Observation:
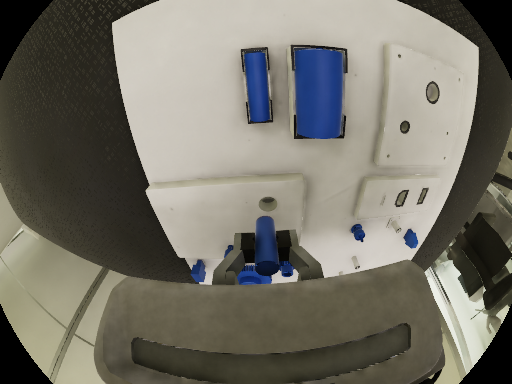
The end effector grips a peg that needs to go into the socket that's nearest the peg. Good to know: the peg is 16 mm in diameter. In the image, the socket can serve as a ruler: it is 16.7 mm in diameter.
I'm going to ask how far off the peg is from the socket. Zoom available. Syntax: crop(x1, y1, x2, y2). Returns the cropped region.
crop(200, 140, 340, 280)
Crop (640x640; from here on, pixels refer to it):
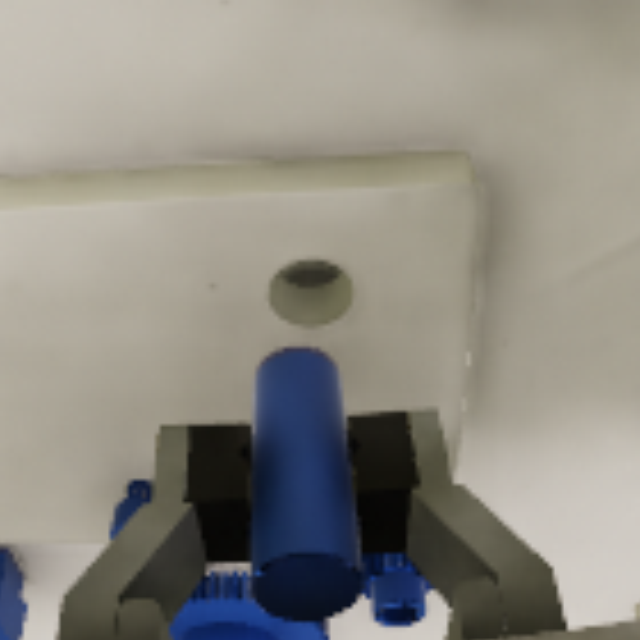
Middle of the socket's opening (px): [310, 294]
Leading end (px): [297, 379]
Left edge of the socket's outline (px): [267, 296]
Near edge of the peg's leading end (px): [296, 344]
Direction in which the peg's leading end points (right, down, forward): [0.01, -0.47, 0.88]
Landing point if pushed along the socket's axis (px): [296, 313]
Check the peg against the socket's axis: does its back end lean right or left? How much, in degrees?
1° right
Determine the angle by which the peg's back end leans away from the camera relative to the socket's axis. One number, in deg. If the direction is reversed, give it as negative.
-6
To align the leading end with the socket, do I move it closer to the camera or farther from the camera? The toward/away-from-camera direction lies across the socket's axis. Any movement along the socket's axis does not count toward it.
Closer
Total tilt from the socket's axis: 6°
